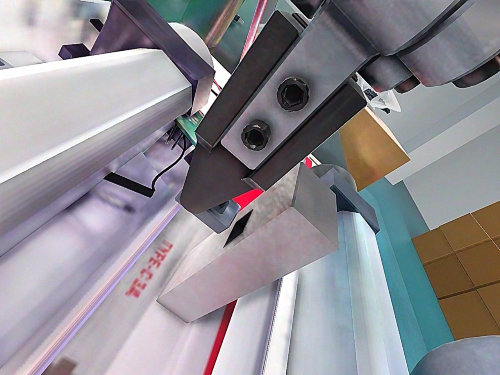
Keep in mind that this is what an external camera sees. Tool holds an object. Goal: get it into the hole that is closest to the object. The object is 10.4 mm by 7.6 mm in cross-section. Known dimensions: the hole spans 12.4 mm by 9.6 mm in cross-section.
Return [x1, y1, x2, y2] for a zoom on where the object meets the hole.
[190, 180, 290, 280]
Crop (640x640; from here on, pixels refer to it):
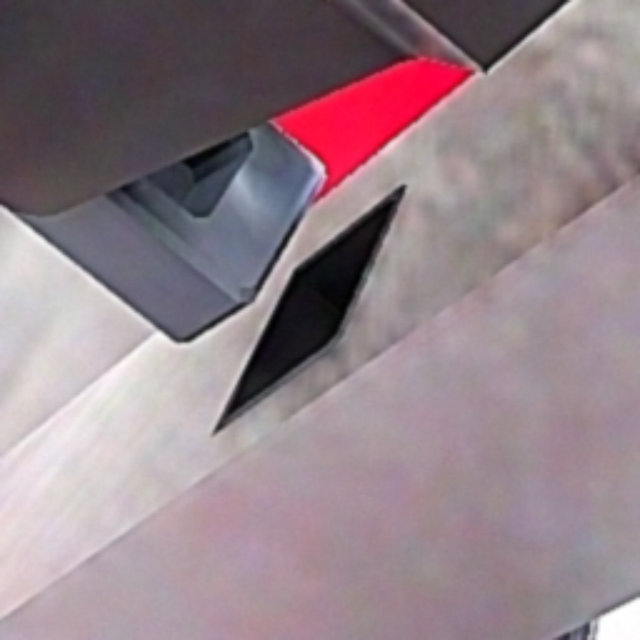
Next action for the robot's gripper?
Roll the object 13 deg counterclockwise, as seen from its rear end. Then push it straight in.
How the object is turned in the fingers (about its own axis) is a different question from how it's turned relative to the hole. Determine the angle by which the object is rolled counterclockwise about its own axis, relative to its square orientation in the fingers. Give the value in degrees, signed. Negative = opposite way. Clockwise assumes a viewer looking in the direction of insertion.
-11
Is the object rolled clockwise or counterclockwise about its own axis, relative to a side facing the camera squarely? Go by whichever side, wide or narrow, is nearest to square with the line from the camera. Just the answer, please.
Counterclockwise
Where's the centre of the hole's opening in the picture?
(314, 303)
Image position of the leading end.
(261, 258)
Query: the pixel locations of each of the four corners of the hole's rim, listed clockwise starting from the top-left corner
(296, 273), (398, 193), (335, 339), (224, 419)
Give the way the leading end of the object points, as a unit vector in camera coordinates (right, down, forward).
[0.74, 0.64, 0.19]
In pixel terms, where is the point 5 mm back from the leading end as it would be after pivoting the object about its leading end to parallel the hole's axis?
(192, 199)
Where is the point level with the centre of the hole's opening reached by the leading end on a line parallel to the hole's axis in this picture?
(312, 302)
